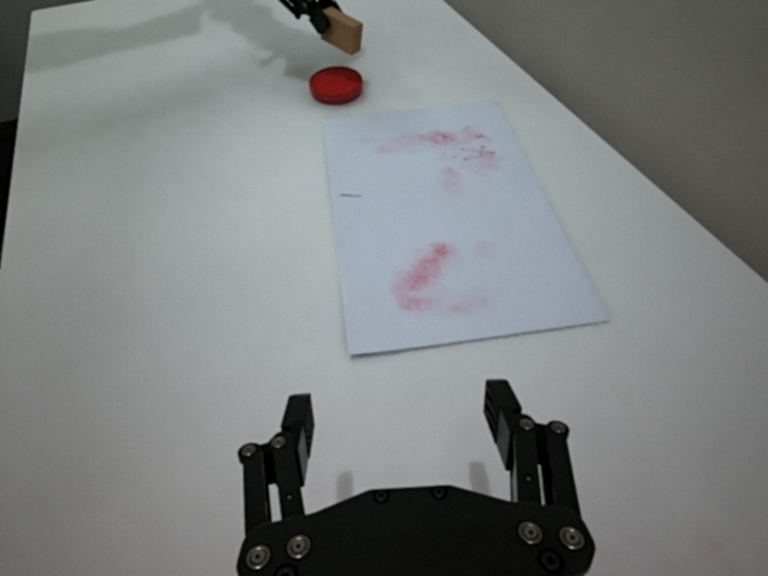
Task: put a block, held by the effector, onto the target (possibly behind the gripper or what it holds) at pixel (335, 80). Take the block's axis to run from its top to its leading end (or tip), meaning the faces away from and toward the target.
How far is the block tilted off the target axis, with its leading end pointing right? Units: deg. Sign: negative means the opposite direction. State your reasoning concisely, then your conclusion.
Leading end at (340, 44)
20 mm back along its center line: (341, 26)
If it were straight, that would be at (338, 25)
The difference has a component of 3.0 px right
At about 0.92 px/mm, that's 3.0 / 0.92 = 3.3 mm
Its top leans asin(3.3 / 20) = 9° that way, so its leading end points left
Answer: -9
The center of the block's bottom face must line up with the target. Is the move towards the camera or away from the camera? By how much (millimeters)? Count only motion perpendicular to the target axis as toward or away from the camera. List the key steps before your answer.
Leading end at (340, 44), target at (335, 80)
Gap along the axis ≈ 36.5 mm
Pushed straight on, it lands at (344, 76)
Its miss has a component of 3.4 px away from the camera
Scale that way ≈ 0.46 px/mm
Offset = 3.4 / 0.46 = 7.4 mm
Answer: towards, 7.4 mm
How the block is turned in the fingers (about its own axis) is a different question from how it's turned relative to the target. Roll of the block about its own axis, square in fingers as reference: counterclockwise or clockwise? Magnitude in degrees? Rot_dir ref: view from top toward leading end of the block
clockwise, 1°
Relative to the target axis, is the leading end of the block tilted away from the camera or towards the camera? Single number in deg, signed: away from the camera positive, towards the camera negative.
1
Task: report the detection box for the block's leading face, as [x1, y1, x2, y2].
[320, 34, 360, 55]
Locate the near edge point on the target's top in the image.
(337, 95)
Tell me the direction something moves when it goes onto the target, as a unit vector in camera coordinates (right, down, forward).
[0.03, 0.57, 0.82]
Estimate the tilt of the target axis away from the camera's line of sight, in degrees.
61°
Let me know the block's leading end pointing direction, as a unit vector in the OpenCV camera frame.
[-0.14, 0.56, 0.82]
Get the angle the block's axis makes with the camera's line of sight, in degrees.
63°
